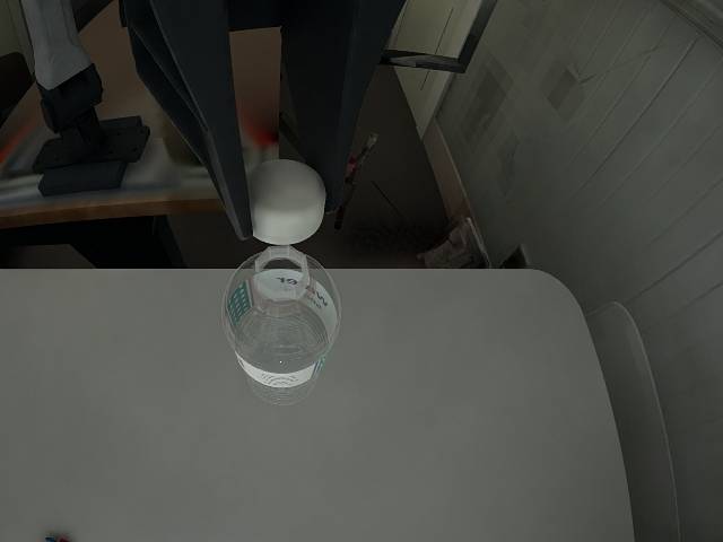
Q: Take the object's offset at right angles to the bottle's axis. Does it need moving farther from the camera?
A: No.
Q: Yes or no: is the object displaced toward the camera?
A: No
